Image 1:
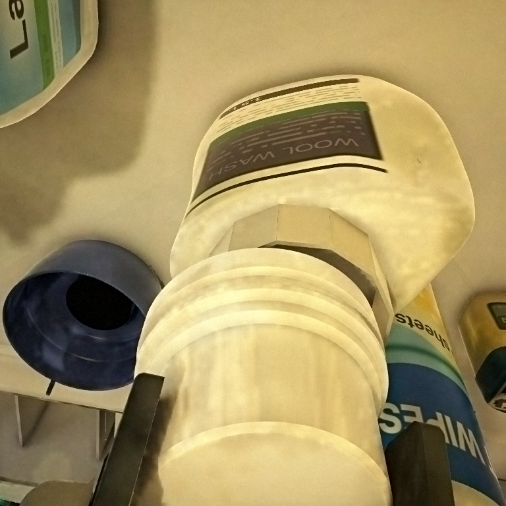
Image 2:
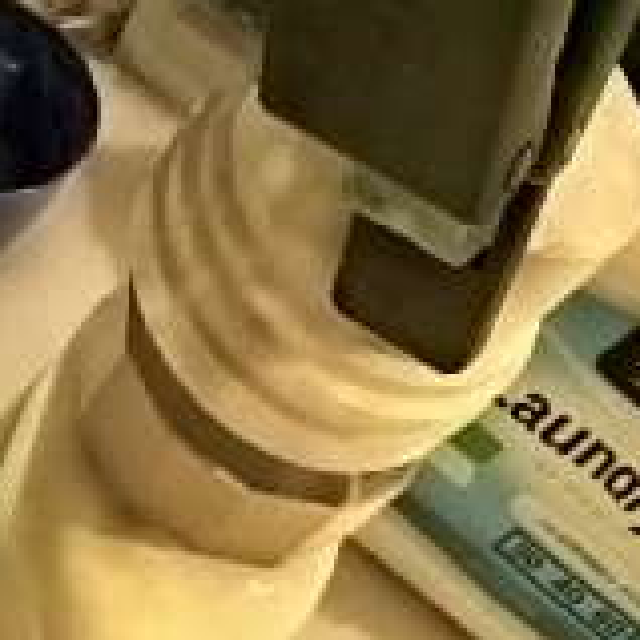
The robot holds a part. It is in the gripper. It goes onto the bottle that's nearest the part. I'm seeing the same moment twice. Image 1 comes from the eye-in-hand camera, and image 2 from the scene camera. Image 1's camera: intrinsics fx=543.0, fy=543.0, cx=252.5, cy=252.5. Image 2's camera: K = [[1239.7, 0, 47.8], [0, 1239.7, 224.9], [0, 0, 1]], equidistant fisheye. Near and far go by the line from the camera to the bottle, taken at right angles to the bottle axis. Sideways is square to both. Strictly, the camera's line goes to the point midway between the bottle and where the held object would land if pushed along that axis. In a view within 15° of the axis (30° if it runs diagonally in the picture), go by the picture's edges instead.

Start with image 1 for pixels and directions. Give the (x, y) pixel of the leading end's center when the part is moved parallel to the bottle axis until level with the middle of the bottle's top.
(261, 330)

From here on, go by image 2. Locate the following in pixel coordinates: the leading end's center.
(315, 287)

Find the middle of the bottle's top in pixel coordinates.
(291, 351)

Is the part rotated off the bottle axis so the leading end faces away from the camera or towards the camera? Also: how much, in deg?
4.1° away

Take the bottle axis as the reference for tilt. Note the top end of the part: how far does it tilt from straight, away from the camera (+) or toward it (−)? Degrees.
-4.1°

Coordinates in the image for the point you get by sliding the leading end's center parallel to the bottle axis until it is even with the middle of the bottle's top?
(298, 306)

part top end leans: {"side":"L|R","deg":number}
{"side":"R","deg":3.2}

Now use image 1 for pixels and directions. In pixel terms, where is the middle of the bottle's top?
(293, 325)

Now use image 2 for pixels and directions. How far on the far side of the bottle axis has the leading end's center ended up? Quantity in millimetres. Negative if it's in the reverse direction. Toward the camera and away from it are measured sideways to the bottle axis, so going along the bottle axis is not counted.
10.0

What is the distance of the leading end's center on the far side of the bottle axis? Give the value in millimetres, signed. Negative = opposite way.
10.0

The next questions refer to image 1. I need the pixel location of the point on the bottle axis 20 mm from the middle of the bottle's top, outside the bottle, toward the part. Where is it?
(291, 367)

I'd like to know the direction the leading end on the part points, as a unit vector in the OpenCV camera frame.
[0.00, -0.48, 0.88]

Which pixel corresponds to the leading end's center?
(259, 343)

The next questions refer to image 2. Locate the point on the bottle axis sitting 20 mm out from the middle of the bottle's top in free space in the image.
(343, 290)

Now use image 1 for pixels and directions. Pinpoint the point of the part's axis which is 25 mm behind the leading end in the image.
(260, 399)

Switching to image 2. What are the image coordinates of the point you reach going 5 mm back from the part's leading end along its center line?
(328, 273)

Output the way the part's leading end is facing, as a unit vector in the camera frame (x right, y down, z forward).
[-0.30, 0.52, 0.80]

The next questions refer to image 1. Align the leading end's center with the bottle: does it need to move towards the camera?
Yes
